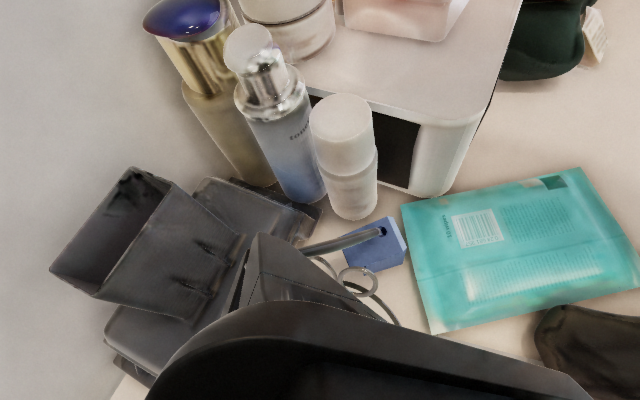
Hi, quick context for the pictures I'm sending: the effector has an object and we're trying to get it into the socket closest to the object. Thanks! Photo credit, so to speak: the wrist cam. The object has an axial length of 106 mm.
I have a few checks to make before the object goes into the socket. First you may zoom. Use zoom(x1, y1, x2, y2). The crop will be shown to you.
zoom(310, 190, 410, 290)
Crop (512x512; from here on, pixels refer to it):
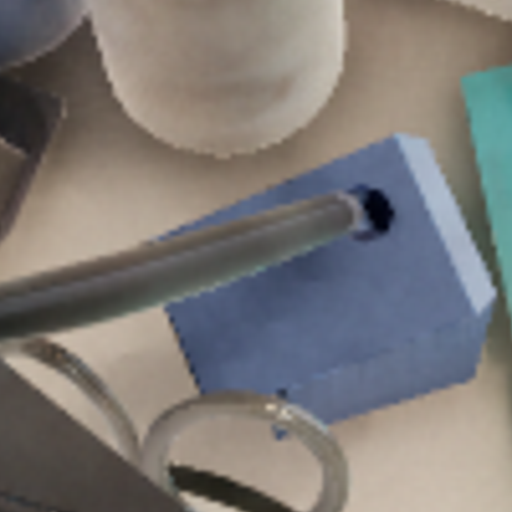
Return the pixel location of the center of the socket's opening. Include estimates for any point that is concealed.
(364, 213)
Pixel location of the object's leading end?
(338, 214)
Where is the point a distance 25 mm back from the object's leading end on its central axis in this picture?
(253, 237)
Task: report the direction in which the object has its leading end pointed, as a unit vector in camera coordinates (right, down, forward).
[0.49, -0.01, 0.87]
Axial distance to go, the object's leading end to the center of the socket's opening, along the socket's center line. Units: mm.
Can't tell exactly when looking along the axis: probably 0 to 12 mm. A look from the side would help.
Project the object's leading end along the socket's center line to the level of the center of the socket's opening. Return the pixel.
(349, 212)
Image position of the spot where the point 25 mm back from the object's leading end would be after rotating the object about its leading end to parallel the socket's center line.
(300, 220)
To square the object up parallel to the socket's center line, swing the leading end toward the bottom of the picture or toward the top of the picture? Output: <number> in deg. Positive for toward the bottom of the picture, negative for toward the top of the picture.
4
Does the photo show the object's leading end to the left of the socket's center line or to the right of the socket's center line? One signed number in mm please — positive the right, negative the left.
-1.7
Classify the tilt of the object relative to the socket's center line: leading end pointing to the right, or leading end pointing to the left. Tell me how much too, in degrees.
right, 11°
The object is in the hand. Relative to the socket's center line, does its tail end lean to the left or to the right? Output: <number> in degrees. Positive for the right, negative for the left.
-11
